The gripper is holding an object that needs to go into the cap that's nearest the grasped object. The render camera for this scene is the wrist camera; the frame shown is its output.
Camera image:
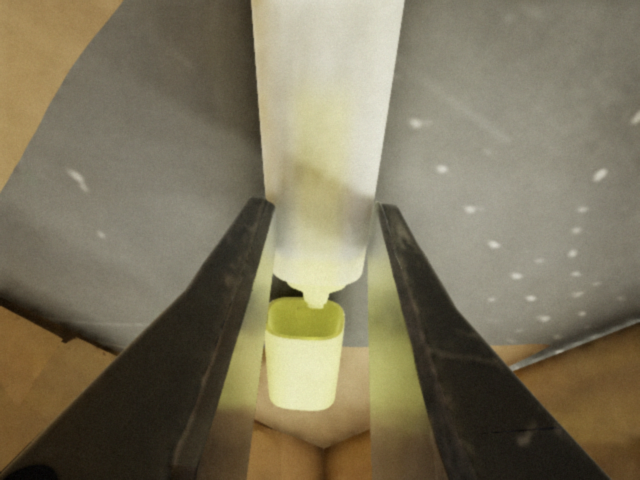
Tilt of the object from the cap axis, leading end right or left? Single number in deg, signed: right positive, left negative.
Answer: 0
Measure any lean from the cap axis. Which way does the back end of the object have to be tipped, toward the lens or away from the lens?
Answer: Away from the lens
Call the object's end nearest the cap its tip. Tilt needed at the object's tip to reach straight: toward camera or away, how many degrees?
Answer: Toward, 8°
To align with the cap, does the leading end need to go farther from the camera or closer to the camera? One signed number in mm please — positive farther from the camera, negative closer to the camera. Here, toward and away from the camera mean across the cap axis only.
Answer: -2.4
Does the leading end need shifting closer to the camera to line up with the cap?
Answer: yes
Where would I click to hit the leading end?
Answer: x=315, y=306
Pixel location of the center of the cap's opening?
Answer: x=304, y=317
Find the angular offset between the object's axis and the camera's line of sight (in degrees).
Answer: 31
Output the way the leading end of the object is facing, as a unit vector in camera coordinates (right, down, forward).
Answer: [-0.03, 0.63, 0.78]
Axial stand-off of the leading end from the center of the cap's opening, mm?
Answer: 2.3 mm
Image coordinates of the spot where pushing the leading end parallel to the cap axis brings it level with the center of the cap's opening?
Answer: x=315, y=311
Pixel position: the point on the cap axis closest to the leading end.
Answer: x=304, y=312
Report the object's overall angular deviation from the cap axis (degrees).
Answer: 8
